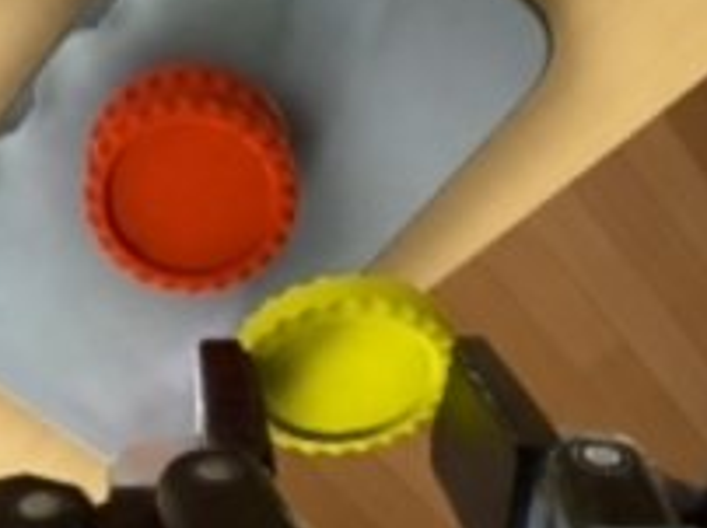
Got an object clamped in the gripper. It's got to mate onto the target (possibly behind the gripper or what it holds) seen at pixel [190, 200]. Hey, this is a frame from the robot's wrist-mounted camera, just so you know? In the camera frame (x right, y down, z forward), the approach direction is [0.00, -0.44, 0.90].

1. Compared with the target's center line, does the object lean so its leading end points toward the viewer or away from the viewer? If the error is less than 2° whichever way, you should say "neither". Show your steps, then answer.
If it were straight, the object would be seen about 32° from end-on
It's seen about 48° from end-on
Its tail end leans 48 - 32 = 16° away from the viewer, so its leading end points toward the viewer
=> Toward

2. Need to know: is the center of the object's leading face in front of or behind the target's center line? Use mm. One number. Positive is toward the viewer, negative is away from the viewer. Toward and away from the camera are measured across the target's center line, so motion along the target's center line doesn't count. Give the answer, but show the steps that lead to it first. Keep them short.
Leading end at (341,352), target at (190,200)
Gap along the axis ≈ 18.1 mm
Pushed straight on, it lands at (331,293)
Its miss has a component of 103.8 px away from the viewer
Scale that way ≈ 5.9 px/mm
Offset = 103.8 / 5.9 = 17.6 mm
=> -17.6

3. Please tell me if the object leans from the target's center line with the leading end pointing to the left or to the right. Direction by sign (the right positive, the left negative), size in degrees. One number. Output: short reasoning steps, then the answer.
Leading end at (341,352)
10 mm back along its center line: (351,406)
If it were straight, that would be at (348,390)
The difference has a component of 2.6 px to the right
At about 7.33 px/mm, that's 2.6 / 7.33 = 0.4 mm
Its tail end leans asin(0.4 / 10) = 2° that way, so its leading end points to the left
=> -2
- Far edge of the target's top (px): (200,294)
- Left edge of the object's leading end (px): (230,364)
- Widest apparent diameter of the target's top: 213 px
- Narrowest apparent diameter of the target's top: 194 px
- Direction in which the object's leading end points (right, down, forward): [-0.06, -0.67, 0.74]
